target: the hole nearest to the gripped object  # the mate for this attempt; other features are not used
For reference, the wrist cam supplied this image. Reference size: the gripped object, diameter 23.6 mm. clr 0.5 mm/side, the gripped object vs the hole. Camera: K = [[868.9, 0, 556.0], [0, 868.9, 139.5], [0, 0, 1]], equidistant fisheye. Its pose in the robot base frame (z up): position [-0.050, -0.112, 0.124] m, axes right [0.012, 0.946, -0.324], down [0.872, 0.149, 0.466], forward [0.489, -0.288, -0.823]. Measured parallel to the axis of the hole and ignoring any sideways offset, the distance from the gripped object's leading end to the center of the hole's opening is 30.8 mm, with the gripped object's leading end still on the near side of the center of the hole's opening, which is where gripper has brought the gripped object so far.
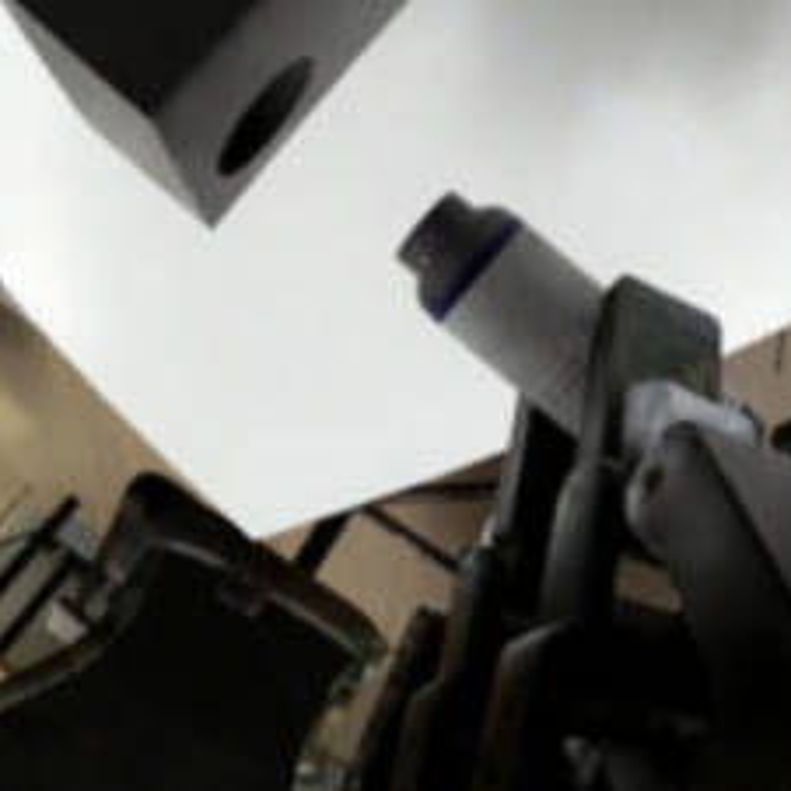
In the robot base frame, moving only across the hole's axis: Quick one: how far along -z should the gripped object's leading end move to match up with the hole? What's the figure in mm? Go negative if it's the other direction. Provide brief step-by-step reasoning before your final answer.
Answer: Move down in the image ≈ 2.0 mm, along [0.60, -0.39, 0.70]
Move farther from the camera ≈ -13.6 mm, along [0.59, -0.38, -0.71]
z: 2.0 × 0.7 + -13.6 × -0.71 = 11.1 mm
Final answer: -11.1
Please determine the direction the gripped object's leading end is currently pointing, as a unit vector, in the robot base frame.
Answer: [-0.53, -0.84, -0.10]
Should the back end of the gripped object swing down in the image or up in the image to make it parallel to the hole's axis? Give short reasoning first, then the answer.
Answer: Leading end at (424,224)
30 mm back along its center line: (555,333)
If it were straight, that would be at (560,324)
The difference has a component of 11.1 px down in the image
At about 5.64 px/mm, that's 11.1 / 5.64 = 2.0 mm
Its back end leans asin(2.0 / 30) = 4° that way, so its leading end points up in the image
Final answer: Up
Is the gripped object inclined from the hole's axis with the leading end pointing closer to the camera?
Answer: No
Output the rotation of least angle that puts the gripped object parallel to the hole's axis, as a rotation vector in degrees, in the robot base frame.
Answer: [-5, 3, 0]
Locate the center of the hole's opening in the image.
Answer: (266,117)
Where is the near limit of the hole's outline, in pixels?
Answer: (249,104)
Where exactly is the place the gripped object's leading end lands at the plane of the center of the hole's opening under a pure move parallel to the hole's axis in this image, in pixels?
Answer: (288,120)
